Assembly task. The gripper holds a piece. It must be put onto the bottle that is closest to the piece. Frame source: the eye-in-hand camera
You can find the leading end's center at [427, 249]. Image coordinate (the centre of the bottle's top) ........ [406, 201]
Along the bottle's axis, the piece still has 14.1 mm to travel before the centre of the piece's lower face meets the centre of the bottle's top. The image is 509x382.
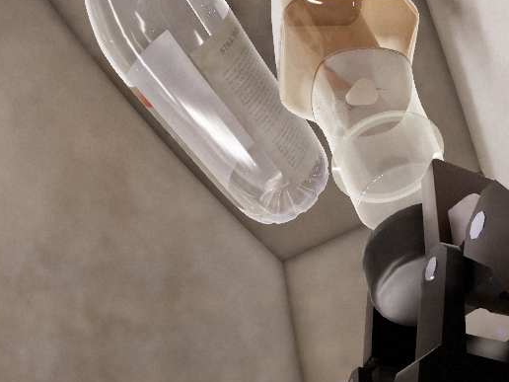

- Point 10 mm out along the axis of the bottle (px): [415, 224]
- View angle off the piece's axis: 49 degrees
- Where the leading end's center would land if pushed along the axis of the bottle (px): [413, 216]
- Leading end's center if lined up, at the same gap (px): [419, 235]
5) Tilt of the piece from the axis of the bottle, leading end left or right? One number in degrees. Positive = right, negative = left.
+4
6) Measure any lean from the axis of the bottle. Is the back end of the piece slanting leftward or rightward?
It slants leftward.
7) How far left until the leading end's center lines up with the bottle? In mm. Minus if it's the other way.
+0.4
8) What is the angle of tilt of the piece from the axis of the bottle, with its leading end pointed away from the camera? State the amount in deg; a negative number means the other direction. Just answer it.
+6
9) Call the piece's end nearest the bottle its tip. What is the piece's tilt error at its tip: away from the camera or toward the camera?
The tip is off by 6° away from the camera.
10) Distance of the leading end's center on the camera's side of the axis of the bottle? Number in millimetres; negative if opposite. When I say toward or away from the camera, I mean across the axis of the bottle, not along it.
-8.2
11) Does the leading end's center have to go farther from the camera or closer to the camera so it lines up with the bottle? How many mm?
8.2 mm closer
